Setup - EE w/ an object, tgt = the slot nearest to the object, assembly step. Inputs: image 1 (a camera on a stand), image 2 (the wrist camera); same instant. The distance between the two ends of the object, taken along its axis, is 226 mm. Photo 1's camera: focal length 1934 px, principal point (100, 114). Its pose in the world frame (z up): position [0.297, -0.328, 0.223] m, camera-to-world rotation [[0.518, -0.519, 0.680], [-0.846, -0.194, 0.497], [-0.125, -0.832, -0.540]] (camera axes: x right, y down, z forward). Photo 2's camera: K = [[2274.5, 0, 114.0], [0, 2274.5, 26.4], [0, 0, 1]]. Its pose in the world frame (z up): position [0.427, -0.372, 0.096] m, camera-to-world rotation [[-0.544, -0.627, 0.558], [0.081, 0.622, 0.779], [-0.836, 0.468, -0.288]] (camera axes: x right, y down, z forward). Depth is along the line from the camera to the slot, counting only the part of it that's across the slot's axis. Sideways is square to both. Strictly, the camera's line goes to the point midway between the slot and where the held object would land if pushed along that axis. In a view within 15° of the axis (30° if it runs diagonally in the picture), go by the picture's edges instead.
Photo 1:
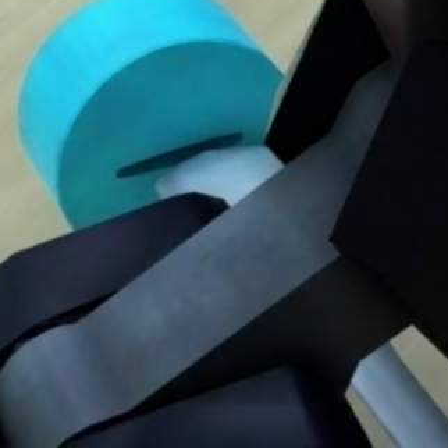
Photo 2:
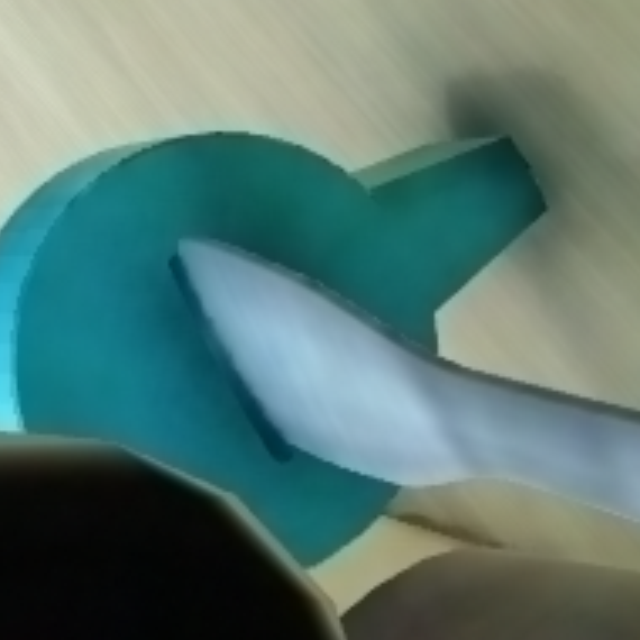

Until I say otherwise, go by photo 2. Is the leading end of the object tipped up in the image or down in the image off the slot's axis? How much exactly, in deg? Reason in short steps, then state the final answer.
Leading end at (219, 330)
50 mm back along its center line: (424, 391)
If it were straight, that would be at (431, 354)
The difference has a component of 37.9 px down in the image
At about 13.36 px/mm, that's 37.9 / 13.36 = 2.8 mm
Its rear end leans asin(2.8 / 50) = 3° that way, so its leading end points up in the image
Answer: 3 degrees up
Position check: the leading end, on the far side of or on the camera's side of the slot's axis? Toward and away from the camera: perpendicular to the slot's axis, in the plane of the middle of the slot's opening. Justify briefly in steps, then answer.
Photo 2: leading end at (219, 330), slot at (231, 358)
Photo 1: leading end at (205, 155), slot at (180, 155)
Let g be the gap along the axis, d the offset away from photo 2's camera, and s the offset downward in photo 2
s ≈ -2.5 mm
In photo 2 it looks -1.6 mm out along the axis: 0.33 g + 0.94 d + 0.02 s = -1.6
In photo 1 it looks 2.5 mm out along the axis: 0.62 g + 0.38 d - 0.69 s = 2.5
Solving: g = 2.9 mm, d = -2.7 mm
Answer: Camera's side
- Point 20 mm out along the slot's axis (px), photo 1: (225, 216)
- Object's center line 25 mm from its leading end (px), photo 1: (259, 229)
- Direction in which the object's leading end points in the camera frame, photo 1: [-0.29, -0.46, 0.84]
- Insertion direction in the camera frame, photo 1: [-0.33, -0.48, 0.81]
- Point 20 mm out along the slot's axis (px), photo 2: (304, 369)
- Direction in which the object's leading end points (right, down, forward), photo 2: [-0.27, 0.04, 0.96]
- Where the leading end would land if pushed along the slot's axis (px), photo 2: (209, 329)
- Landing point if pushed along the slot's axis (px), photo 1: (199, 146)
